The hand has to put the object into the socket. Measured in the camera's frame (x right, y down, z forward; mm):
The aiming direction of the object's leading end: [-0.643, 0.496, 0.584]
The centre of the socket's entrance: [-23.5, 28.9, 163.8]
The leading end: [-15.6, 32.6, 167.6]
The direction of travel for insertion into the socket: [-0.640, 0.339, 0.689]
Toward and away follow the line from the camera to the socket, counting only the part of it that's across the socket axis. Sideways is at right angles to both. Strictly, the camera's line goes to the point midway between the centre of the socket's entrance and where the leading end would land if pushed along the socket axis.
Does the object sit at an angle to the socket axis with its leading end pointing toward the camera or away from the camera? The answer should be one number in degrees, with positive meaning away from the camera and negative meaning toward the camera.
-6
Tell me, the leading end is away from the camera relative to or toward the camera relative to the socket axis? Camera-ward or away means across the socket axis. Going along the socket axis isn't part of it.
away
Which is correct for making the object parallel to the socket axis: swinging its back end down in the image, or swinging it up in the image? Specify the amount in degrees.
9° down
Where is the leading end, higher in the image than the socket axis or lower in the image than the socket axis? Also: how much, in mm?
5.8 mm lower
